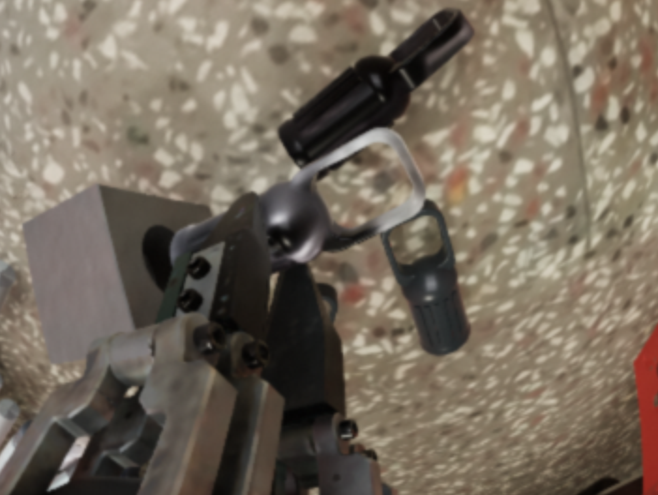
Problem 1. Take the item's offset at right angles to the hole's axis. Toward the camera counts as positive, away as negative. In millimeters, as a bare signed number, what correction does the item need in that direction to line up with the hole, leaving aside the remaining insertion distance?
1.9
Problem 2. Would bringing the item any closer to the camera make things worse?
No
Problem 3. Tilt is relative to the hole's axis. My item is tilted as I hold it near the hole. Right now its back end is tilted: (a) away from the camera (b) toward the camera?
b
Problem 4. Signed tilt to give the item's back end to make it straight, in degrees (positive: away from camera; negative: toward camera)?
+4°
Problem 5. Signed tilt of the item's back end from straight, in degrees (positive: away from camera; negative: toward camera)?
-4°
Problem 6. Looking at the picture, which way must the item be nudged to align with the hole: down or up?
Up
